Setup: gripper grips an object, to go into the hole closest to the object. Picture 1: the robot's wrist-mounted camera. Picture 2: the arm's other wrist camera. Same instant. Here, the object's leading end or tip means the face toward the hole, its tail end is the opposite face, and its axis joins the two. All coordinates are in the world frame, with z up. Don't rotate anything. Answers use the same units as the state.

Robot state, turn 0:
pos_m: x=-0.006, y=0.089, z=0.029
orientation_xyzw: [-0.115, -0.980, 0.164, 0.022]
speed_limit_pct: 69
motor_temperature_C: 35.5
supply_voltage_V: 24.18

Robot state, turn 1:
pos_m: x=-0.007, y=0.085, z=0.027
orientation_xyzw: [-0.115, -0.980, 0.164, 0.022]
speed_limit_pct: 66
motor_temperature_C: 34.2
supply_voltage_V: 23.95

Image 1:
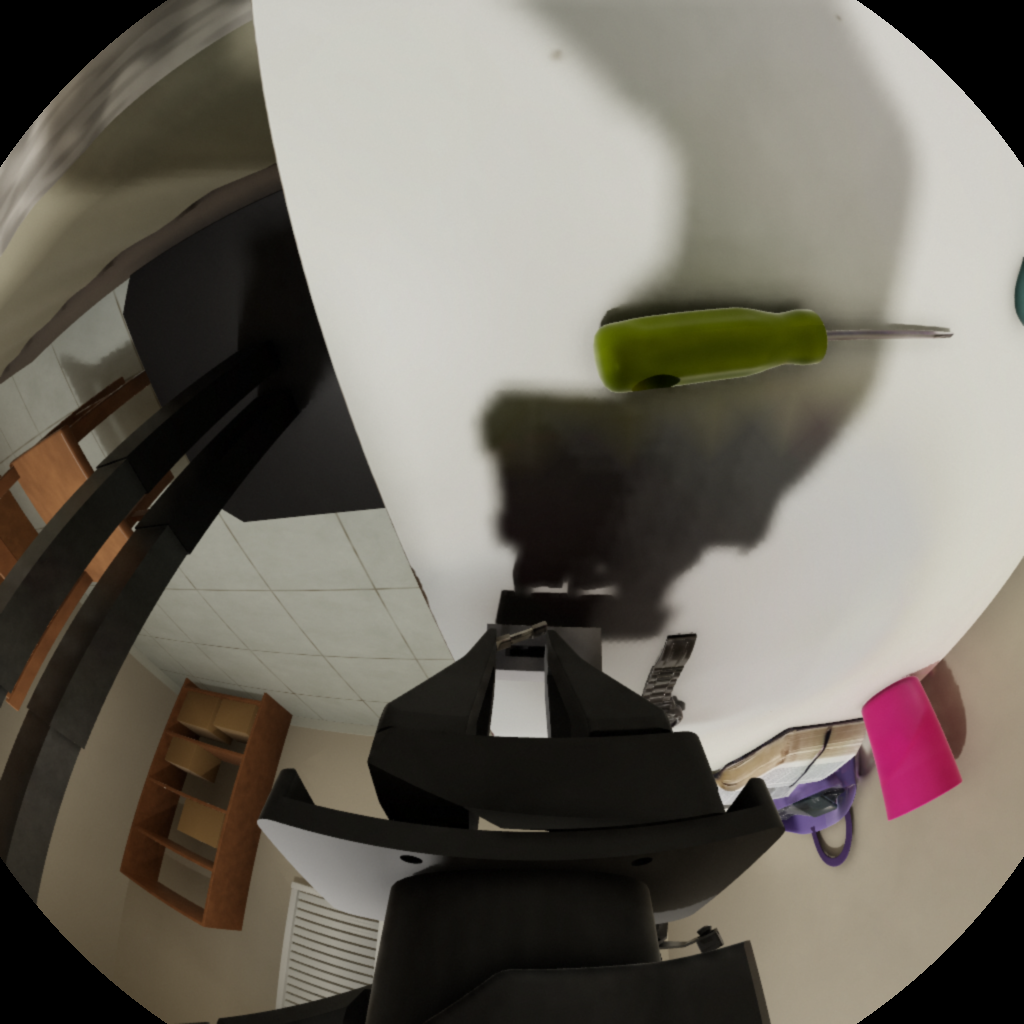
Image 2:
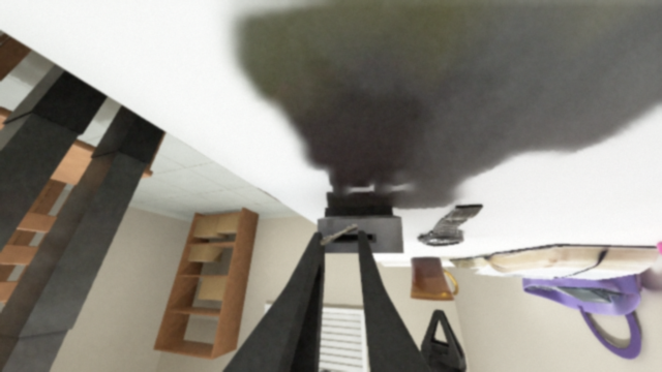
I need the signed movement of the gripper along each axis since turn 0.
x=-0.001, y=-0.004, z=-0.002
